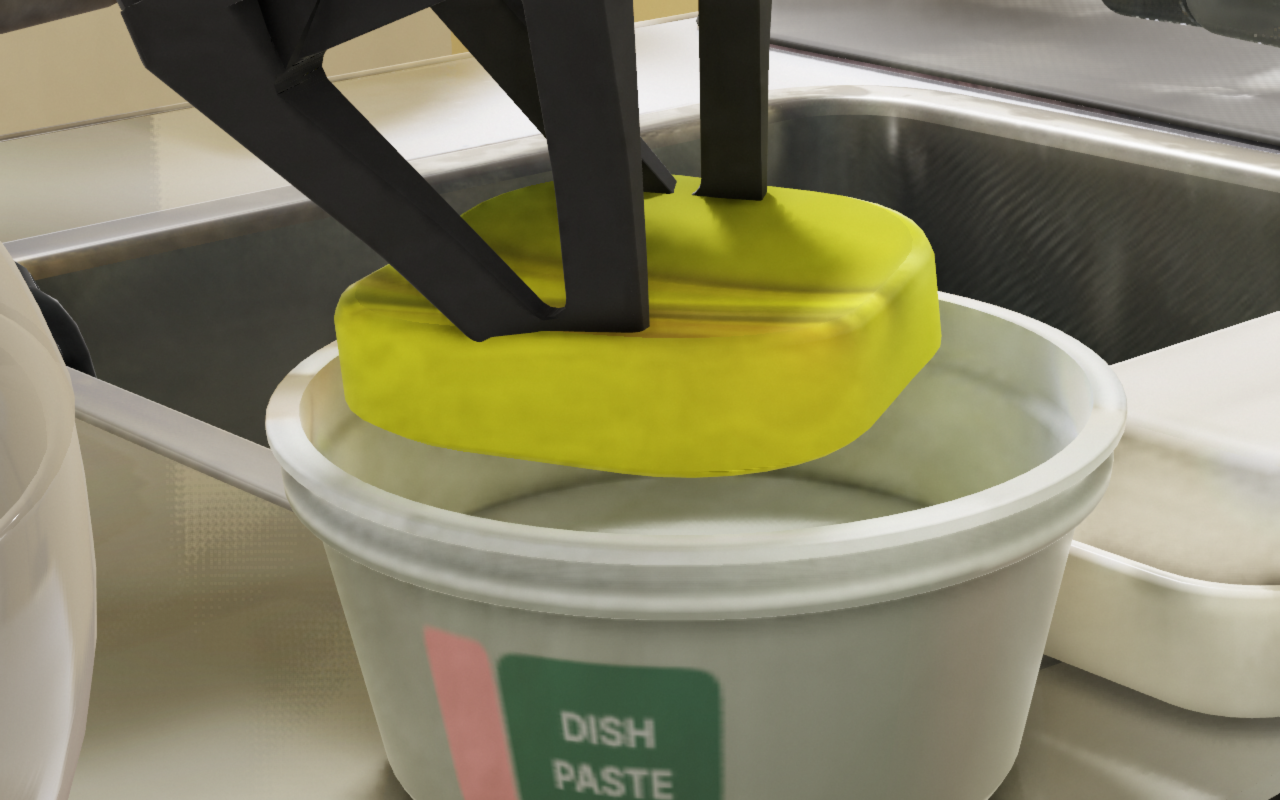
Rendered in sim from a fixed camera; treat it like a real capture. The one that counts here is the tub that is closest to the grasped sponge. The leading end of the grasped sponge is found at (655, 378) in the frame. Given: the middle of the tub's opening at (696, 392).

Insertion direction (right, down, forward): [0.01, 0.95, 0.32]
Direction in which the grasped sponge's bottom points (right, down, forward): [0.03, 0.94, 0.33]
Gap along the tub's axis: 2.4 mm
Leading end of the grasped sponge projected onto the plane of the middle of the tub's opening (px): (655, 392)
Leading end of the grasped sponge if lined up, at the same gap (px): (696, 377)

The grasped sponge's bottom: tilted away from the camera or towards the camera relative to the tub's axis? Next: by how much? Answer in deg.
1° away

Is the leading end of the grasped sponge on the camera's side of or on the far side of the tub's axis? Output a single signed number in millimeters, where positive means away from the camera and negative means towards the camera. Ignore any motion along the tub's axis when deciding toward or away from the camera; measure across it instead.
-0.2

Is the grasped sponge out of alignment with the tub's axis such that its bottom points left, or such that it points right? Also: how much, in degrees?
1° right
